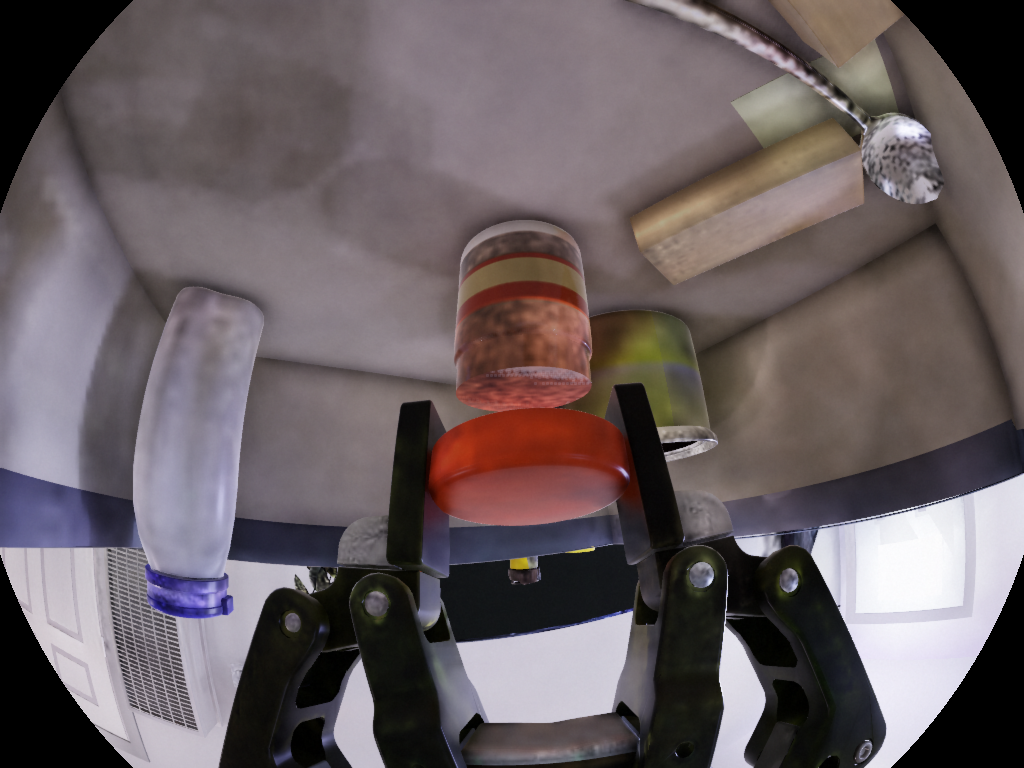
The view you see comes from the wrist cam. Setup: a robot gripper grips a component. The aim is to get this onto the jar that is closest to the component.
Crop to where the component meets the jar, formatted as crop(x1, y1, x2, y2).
crop(350, 150, 720, 520)
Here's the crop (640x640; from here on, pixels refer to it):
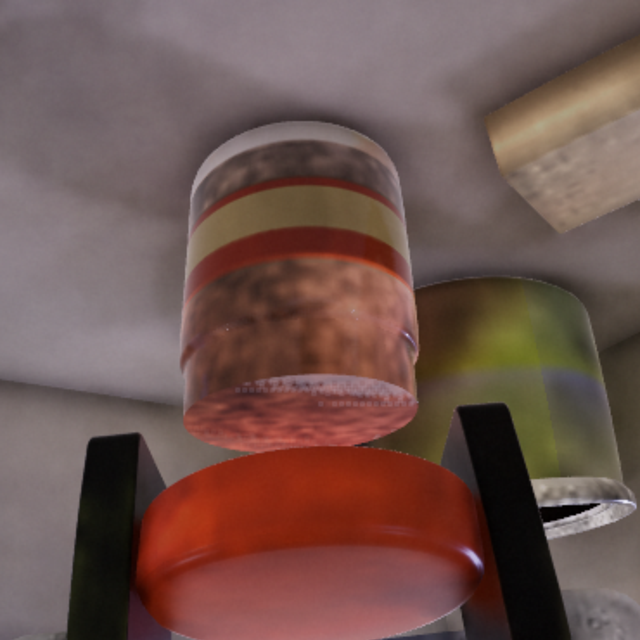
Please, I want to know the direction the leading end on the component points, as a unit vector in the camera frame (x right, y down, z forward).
[-0.04, -0.81, 0.59]
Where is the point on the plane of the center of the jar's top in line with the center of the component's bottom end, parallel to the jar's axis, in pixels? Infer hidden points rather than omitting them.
(299, 375)
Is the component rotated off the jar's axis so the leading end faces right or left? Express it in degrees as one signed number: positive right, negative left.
-0.8
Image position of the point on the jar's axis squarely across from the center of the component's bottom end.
(307, 551)
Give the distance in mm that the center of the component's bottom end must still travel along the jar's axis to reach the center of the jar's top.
22 mm
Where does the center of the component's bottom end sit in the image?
(308, 533)
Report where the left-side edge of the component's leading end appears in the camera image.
(143, 542)
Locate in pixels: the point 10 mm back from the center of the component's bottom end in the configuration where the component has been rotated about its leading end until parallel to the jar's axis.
(312, 610)
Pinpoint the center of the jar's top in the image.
(300, 420)
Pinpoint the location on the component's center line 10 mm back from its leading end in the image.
(313, 606)
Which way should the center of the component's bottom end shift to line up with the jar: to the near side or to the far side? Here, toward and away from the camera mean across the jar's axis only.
far side
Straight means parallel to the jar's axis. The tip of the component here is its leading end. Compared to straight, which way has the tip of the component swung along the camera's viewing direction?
Away from the camera
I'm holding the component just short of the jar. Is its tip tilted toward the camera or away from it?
Away from the camera.
